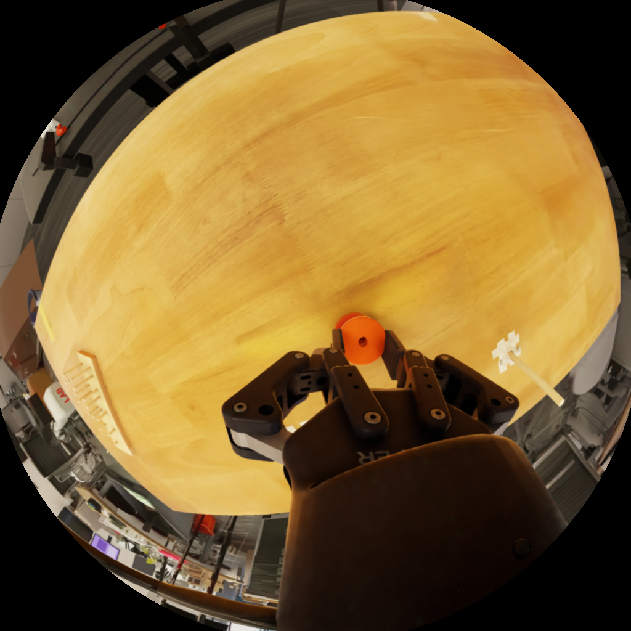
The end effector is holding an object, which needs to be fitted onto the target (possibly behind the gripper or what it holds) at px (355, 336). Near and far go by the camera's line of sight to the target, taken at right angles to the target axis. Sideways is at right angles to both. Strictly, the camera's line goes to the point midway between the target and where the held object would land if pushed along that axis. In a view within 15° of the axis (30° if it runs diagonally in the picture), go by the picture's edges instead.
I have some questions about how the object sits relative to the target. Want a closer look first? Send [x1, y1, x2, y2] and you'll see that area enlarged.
[320, 280, 420, 380]
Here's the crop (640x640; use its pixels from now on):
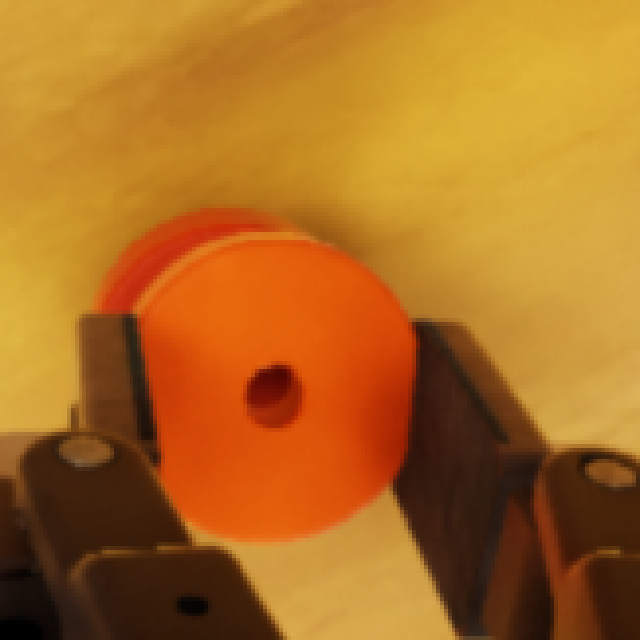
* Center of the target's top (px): [230, 361]
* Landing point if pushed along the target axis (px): [250, 349]
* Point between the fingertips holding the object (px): [264, 387]
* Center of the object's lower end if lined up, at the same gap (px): [240, 392]
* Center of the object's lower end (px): [261, 379]
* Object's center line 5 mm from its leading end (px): [268, 387]
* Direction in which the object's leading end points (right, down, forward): [0.03, -0.09, 1.00]
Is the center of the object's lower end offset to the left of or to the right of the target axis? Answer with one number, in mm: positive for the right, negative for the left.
2.9
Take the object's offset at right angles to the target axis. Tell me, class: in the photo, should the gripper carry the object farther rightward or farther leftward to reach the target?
It should carry it farther leftward.
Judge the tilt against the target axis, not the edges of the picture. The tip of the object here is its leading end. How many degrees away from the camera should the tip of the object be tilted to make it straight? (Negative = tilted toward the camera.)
-10°
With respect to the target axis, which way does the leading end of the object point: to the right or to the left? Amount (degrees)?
Left, 5 degrees
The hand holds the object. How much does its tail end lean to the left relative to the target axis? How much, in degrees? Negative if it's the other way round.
-5
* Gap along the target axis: 10.4 mm
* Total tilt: 11 degrees
